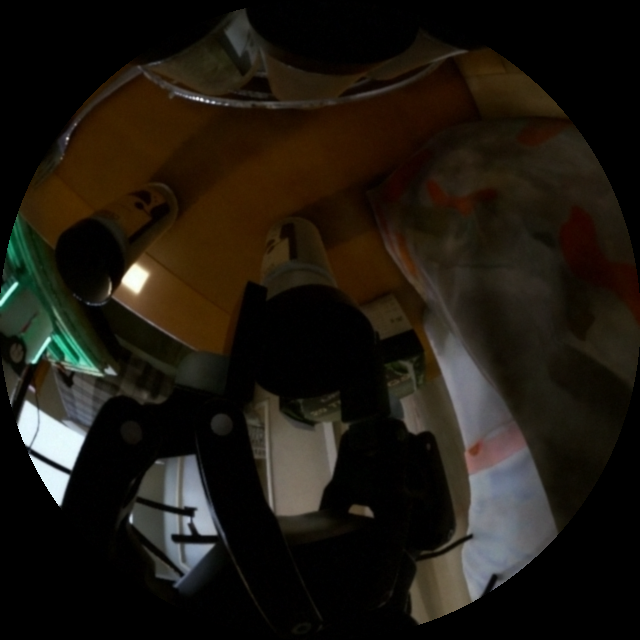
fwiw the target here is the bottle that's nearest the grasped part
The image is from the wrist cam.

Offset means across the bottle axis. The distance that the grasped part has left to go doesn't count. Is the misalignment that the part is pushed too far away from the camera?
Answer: No
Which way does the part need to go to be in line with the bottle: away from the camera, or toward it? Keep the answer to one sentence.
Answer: It needs to go away from the camera.
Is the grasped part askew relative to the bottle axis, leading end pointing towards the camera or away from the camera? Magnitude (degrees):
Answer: Away, 9 degrees
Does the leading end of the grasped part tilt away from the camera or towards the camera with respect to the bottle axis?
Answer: Away
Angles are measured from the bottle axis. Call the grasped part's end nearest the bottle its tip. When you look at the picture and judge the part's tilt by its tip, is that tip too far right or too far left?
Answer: The tip is too far left.
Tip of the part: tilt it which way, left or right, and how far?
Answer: 7° to the right
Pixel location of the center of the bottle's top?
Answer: (298, 300)
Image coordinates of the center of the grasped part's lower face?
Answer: (307, 338)
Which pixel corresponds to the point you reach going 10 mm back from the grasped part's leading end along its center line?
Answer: (313, 356)
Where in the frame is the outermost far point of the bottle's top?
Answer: (302, 328)
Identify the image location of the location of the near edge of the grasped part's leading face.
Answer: (300, 284)
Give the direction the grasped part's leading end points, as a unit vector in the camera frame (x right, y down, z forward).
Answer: [-0.25, -0.56, 0.79]
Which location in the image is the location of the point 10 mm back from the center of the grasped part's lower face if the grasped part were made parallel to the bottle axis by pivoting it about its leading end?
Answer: (310, 359)
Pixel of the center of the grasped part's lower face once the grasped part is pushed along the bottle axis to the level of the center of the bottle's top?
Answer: (300, 284)
